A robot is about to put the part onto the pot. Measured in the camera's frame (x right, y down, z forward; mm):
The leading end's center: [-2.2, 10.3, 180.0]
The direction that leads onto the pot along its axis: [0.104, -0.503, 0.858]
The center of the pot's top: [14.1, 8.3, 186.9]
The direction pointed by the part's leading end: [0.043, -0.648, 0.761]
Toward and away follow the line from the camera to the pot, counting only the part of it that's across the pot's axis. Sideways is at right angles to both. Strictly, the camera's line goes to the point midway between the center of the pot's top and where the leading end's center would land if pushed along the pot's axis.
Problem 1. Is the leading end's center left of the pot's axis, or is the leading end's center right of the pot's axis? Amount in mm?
left, 15.6 mm

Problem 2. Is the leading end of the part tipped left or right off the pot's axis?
left

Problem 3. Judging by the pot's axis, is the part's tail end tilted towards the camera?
no

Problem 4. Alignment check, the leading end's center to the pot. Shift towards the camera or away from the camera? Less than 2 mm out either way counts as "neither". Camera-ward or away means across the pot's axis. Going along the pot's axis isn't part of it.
neither
